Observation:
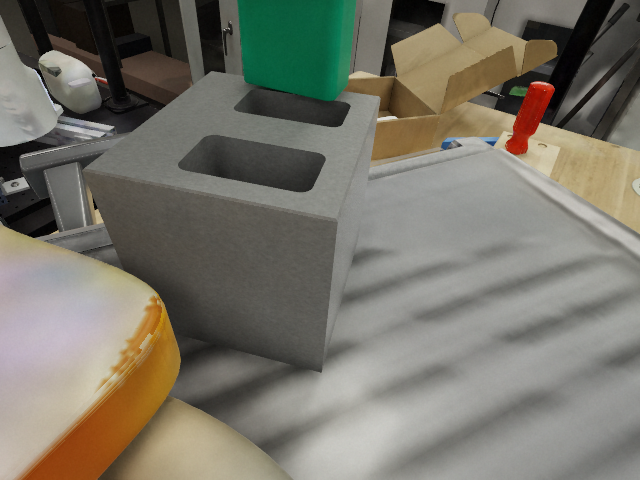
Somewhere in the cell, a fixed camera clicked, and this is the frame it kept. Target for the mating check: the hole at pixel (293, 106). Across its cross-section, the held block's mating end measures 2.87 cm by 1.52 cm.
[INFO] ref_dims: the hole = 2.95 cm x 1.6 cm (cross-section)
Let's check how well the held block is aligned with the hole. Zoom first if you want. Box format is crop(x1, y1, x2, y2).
crop(180, 0, 390, 210)
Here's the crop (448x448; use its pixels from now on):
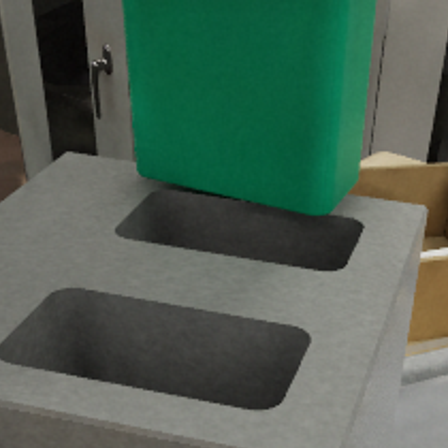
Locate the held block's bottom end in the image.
x=248, y=176
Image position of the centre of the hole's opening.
x=241, y=227
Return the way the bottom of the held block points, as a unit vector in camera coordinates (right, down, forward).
[-0.05, 0.71, 0.71]
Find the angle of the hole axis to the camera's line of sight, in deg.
66°
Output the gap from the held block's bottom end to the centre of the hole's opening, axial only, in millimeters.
1 mm
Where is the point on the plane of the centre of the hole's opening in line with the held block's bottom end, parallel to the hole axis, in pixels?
x=248, y=182
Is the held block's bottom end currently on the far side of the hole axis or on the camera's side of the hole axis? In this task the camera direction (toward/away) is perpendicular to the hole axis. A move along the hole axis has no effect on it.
Far side
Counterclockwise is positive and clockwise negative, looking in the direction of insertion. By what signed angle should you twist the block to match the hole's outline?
+7°
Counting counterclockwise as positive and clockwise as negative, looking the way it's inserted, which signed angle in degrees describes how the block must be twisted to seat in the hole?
7°
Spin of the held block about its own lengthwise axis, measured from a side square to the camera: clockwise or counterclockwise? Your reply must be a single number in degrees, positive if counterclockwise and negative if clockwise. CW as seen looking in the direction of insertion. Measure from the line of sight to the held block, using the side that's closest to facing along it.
-24
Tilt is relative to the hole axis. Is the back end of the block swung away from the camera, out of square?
No
